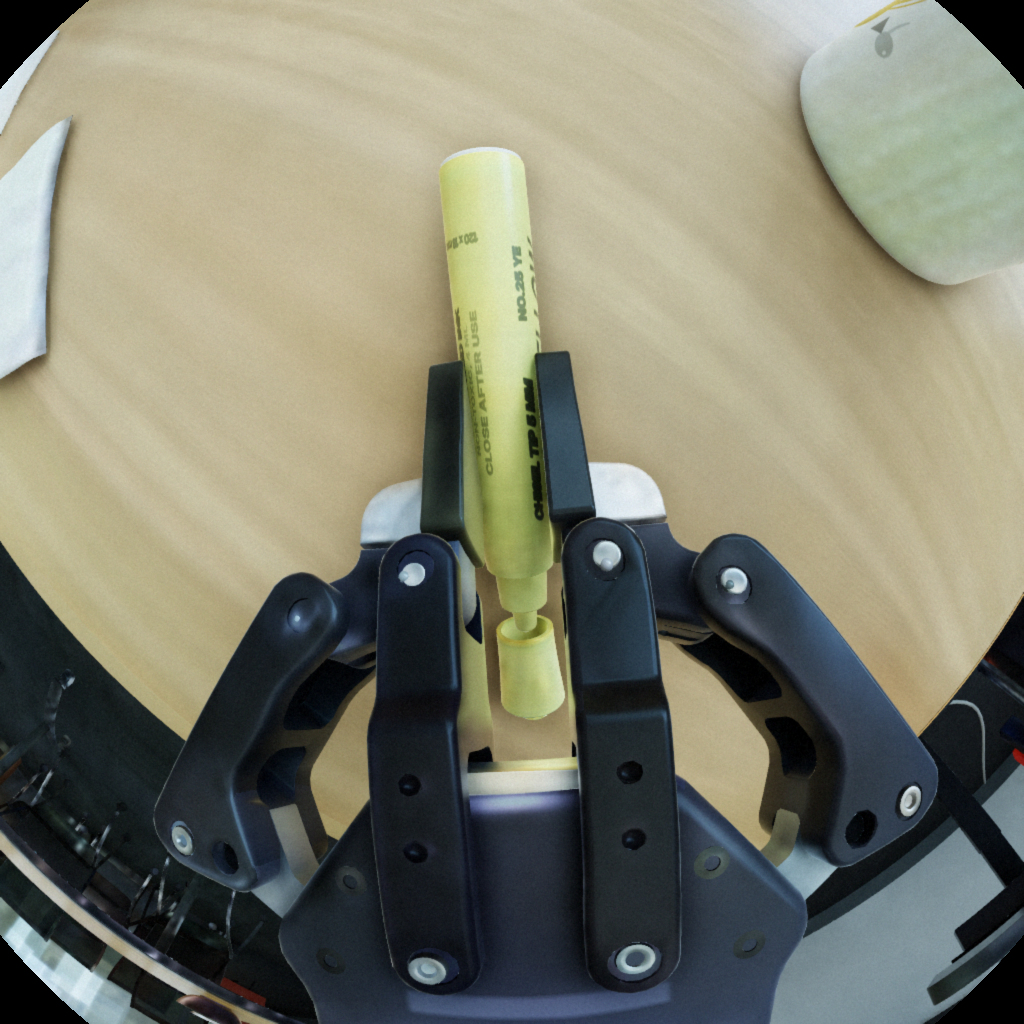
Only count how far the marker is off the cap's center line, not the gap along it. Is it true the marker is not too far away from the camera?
Yes
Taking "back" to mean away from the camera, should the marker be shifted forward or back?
back
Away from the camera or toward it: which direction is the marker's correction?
Away from the camera.
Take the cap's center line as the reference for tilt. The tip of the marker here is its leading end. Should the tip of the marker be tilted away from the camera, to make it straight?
No
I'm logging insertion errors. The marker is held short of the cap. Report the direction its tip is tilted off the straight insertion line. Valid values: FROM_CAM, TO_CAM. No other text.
FROM_CAM
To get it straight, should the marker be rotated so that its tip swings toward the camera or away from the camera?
Toward the camera
